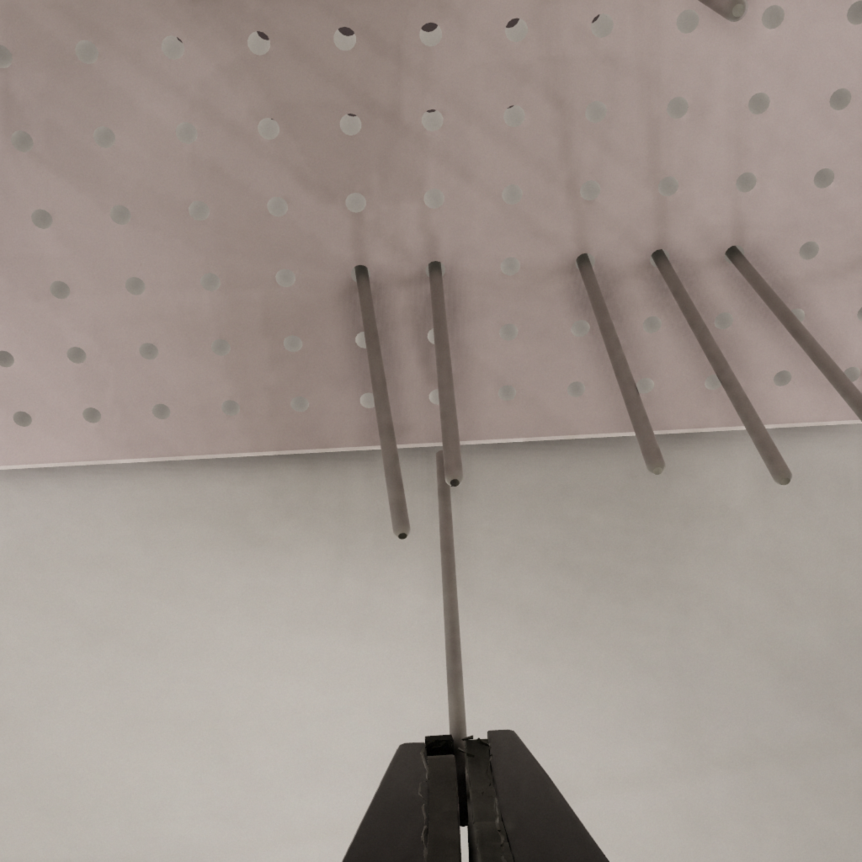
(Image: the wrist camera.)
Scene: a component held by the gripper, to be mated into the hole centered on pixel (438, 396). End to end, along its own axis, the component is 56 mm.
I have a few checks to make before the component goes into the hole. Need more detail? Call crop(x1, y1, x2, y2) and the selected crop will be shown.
crop(280, 300, 600, 620)
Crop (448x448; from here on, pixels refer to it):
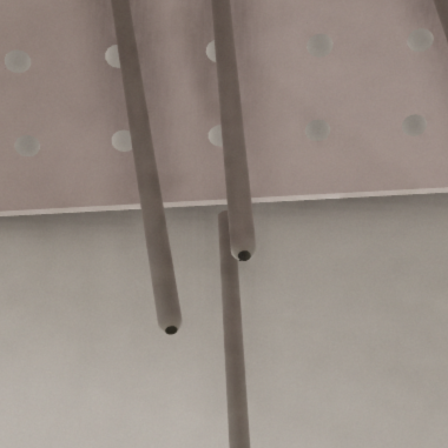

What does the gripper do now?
Tilt the component's tail end 3° to the near side, pivoting on its leading end. Shift the component 3.7 mm to the near side. Then slide it straight in.
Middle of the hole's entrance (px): (220, 135)
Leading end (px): (226, 213)
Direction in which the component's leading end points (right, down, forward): [-0.03, -0.59, 0.81]
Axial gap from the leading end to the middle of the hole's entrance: 8.7 mm
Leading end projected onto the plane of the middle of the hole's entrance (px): (222, 166)
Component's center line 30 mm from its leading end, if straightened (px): (242, 426)
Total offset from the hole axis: 3.7 mm
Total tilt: 3°
